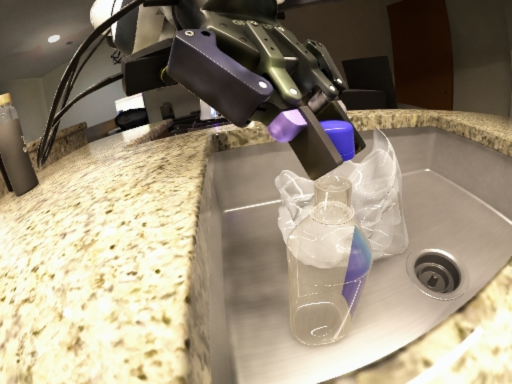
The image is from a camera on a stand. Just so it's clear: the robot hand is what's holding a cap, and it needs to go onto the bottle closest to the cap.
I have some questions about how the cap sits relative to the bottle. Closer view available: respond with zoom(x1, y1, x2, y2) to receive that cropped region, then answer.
zoom(280, 110, 400, 230)
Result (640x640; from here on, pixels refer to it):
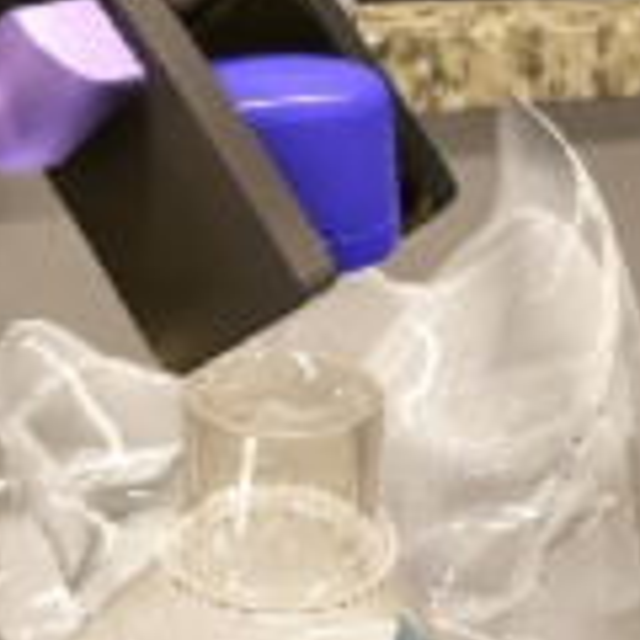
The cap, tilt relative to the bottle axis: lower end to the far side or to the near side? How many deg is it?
Near side, 1°
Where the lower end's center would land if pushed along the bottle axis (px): [269, 384]
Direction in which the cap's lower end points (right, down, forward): [0.16, 0.89, 0.42]
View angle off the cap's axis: 73°
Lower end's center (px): [270, 241]
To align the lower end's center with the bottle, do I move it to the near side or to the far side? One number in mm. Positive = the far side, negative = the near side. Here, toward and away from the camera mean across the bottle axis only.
-1.4
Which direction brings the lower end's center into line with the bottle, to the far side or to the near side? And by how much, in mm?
Near side, 1.4 mm
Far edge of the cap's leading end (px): [271, 206]
